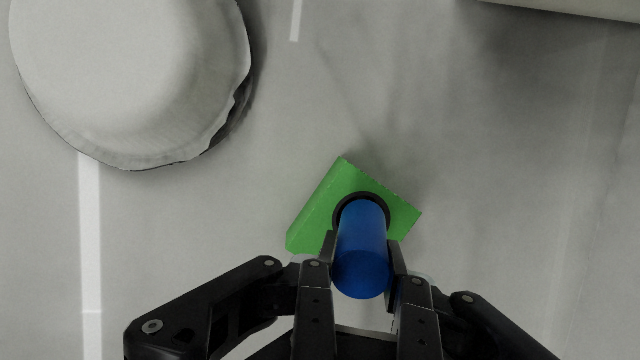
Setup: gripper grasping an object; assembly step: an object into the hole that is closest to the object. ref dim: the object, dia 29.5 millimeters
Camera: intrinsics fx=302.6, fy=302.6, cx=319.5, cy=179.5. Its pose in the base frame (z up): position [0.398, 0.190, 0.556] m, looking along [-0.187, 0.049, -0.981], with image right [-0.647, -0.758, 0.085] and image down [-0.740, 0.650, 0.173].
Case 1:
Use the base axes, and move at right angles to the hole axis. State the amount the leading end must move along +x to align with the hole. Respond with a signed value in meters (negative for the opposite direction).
-0.0016

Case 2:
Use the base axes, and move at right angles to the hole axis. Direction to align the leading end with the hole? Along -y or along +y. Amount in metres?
0.0013 m +y

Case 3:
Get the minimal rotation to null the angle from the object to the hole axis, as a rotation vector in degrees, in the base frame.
[17, -2, 0]

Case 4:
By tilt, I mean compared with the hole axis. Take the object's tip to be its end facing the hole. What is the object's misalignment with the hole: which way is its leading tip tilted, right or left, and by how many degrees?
Right, 14 degrees

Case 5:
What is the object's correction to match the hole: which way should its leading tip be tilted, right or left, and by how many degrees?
Left, 14 degrees

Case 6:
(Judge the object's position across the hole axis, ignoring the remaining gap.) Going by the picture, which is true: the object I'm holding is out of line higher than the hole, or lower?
higher

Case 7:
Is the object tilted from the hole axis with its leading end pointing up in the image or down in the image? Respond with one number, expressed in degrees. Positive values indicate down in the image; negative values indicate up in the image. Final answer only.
-9

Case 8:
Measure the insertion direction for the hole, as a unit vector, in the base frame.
[0.00, 0.00, -1.00]
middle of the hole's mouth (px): (361, 220)
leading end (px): (362, 219)
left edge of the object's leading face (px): (340, 217)
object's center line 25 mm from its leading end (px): (361, 237)
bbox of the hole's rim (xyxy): [336, 195, 386, 244]
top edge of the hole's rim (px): (361, 195)
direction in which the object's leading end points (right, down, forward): [0.15, -0.33, 0.93]
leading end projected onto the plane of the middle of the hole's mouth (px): (361, 217)
